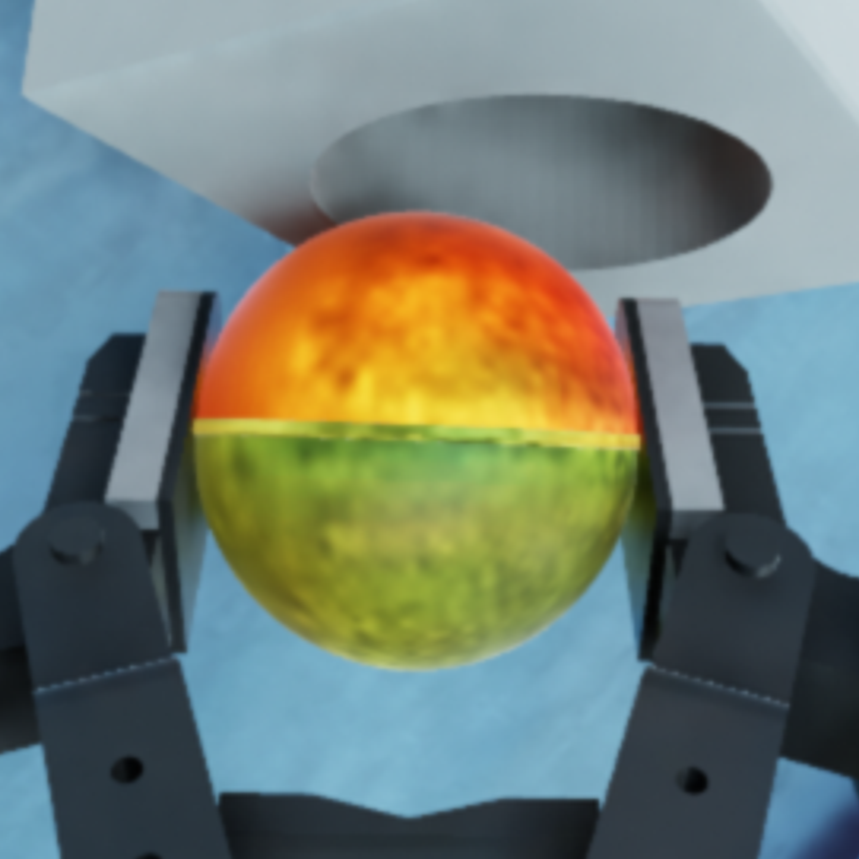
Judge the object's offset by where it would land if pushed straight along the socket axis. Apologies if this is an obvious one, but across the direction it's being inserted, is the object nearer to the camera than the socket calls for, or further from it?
further
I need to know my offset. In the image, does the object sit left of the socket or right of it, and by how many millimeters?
Left of it, 12.7 mm
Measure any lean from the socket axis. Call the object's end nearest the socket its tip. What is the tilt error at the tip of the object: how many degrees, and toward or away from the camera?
13° toward the camera
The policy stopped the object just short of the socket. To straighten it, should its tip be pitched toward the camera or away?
Its tip should be pitched away from the camera.
